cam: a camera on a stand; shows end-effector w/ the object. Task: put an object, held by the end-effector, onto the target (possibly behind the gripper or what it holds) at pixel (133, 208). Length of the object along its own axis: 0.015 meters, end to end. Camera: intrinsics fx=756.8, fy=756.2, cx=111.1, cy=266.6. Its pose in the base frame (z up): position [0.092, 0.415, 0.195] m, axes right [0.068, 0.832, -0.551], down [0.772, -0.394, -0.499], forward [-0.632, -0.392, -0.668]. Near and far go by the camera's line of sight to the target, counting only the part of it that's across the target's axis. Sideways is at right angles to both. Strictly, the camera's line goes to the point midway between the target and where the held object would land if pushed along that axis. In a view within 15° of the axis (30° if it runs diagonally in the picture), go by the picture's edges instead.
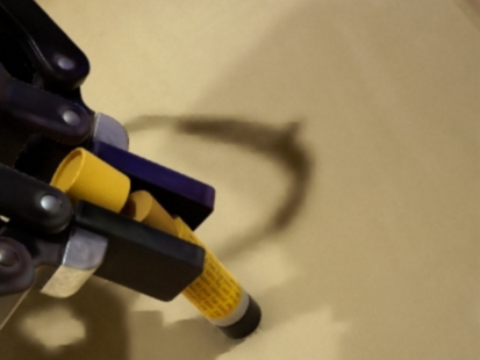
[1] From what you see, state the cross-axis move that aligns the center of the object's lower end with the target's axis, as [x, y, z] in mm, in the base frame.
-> [0.7, 3.4, 0.0]
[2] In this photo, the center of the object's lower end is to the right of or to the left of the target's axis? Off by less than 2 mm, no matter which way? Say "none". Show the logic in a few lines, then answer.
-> Lower end at (112, 202), target at (133, 208)
Gap along the axis ≈ 4.9 mm
Pushed straight on, it lands at (122, 212)
Its miss has a component of 10.3 px to the left
Scale that way ≈ 3.76 px/mm
Offset = 10.3 / 3.76 = 2.7 mm
So: left
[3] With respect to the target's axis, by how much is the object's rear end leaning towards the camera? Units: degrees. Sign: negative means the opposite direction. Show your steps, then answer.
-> If it were straight, the object would be seen about 51° from end-on
It's seen about 66° from end-on
Its rear end leans 66 - 51 = 15° further from the camera, so its lower end points nearer to the camera
So: -15
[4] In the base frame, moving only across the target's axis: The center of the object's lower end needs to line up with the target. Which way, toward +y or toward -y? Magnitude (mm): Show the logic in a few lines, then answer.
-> Move to the right ≈ 2.7 mm, along [-0.45, 0.89, 0.00]
Move further from the camera ≈ -2.1 mm, along [-0.89, -0.45, 0.00]
y: 2.7 × 0.89 + -2.1 × -0.45 = 3.3 mm
So: +y, 3.3 mm
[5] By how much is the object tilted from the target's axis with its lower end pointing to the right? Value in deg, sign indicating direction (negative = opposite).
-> 13
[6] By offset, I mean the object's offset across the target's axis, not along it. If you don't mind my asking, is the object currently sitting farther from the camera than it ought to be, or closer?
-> farther
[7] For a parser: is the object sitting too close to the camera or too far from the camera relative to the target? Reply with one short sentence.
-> It is too far from the camera.
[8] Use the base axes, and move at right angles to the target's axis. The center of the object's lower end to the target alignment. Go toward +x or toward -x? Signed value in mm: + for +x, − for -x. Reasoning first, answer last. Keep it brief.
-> Move to the right ≈ 2.7 mm, along [-0.45, 0.89, 0.00]
Move further from the camera ≈ -2.1 mm, along [-0.89, -0.45, 0.00]
x: 2.7 × -0.45 + -2.1 × -0.89 = 0.7 mm
So: 0.7
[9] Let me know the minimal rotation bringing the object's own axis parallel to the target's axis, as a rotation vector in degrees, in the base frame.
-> [-17, 7, 0]
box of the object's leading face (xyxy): [94, 176, 131, 227]
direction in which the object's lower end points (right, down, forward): [0.78, 0.44, 0.44]
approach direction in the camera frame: [0.55, 0.50, 0.67]
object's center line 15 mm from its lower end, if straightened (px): (79, 168)
